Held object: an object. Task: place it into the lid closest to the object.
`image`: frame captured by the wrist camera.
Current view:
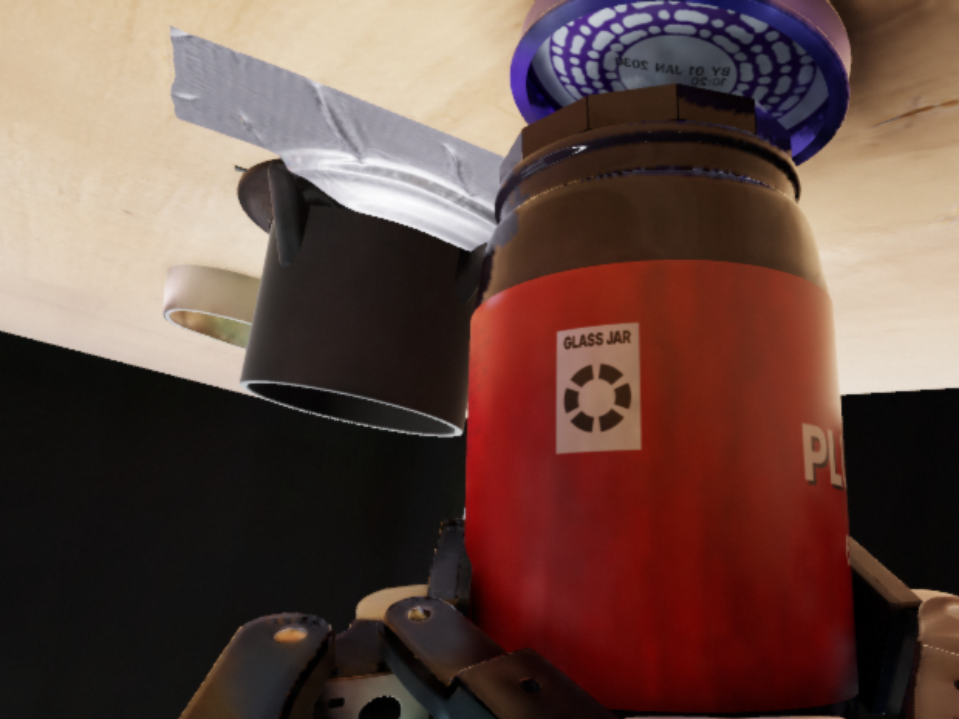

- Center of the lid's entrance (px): (670, 106)
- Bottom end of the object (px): (641, 167)
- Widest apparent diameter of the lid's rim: 302 px
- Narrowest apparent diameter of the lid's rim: 176 px
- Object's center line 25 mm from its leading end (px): (643, 280)
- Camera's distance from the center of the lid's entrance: 17.3 cm
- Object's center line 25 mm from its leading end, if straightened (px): (621, 279)
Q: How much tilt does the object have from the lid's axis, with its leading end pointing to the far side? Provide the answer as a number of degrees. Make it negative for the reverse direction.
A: 1
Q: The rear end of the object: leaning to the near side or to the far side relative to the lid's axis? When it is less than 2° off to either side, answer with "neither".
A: neither
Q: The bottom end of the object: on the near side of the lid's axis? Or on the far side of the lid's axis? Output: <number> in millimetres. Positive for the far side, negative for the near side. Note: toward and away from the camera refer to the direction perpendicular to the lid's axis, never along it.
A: 8
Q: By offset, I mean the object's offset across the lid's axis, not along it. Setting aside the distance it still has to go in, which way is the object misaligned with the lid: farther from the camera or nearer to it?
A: Farther
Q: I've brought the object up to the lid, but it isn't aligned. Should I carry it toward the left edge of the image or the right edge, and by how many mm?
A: The right edge, 4 mm
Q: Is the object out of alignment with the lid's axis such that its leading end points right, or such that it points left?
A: Left
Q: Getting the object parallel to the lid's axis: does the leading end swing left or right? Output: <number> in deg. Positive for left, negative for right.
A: -10
